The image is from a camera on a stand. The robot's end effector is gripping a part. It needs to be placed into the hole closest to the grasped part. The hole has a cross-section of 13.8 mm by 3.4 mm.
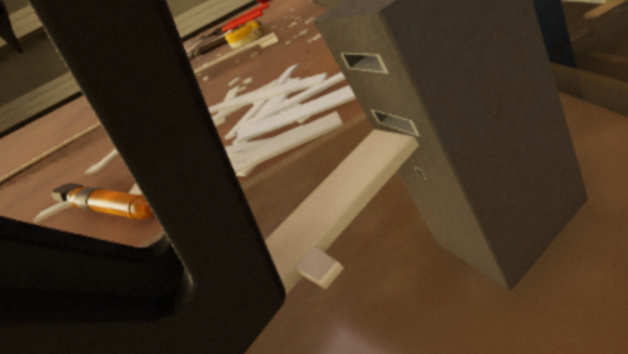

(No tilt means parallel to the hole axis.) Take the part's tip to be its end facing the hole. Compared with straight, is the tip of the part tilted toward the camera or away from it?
The tip is tilted 2.8° away from the camera.
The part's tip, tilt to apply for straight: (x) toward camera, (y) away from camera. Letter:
x
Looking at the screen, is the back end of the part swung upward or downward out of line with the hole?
downward
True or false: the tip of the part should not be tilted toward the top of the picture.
True
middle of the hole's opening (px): (393, 121)
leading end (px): (395, 136)
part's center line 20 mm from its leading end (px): (329, 207)
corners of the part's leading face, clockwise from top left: (374, 128), (413, 135), (419, 145), (380, 136)
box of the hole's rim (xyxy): [373, 110, 416, 134]
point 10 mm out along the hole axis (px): (357, 151)
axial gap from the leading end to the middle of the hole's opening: 1.2 mm
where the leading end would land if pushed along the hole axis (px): (399, 132)
